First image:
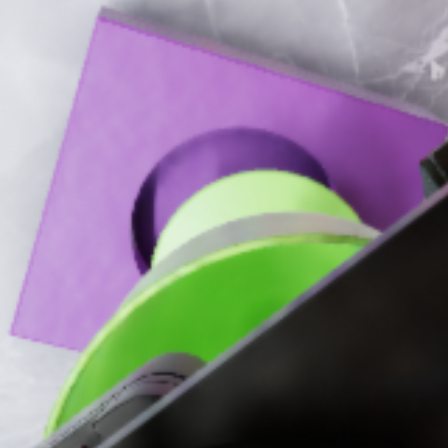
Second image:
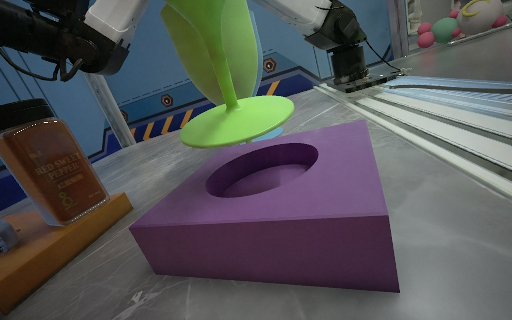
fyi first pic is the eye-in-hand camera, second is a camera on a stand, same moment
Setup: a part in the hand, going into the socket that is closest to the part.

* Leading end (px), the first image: (265,283)
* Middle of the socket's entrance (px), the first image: (238,231)
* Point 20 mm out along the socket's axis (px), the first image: (243,250)
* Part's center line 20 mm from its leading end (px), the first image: (267,296)
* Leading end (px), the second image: (236,119)
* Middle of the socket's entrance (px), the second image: (260,165)
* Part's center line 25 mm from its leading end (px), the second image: (225,80)
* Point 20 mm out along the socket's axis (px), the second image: (250,137)
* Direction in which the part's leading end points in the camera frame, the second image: [0.23, 0.84, 0.49]
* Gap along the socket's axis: 32.4 mm
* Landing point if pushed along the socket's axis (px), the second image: (251,164)
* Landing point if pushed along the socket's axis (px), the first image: (254,250)
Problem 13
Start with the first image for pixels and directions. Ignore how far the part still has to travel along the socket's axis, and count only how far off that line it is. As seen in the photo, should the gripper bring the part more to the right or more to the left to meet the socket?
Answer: It should bring it more to the left.
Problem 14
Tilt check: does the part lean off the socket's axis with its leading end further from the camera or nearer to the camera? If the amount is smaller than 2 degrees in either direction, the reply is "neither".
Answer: Further
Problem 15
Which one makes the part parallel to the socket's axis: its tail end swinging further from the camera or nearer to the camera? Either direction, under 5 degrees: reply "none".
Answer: Further
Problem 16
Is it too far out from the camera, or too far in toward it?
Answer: Too far out from the camera, 8.8 mm.
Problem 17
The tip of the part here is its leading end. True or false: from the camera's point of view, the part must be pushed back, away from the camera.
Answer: False
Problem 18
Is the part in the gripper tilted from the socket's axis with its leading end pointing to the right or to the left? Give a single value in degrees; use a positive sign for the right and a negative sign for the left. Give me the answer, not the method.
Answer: 1
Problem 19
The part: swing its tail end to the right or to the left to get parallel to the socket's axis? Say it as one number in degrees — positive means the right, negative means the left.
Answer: 1
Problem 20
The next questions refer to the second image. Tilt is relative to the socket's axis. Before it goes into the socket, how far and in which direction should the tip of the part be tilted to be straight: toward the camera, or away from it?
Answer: 11° toward the camera
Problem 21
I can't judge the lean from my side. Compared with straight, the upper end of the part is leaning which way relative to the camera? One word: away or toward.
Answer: toward
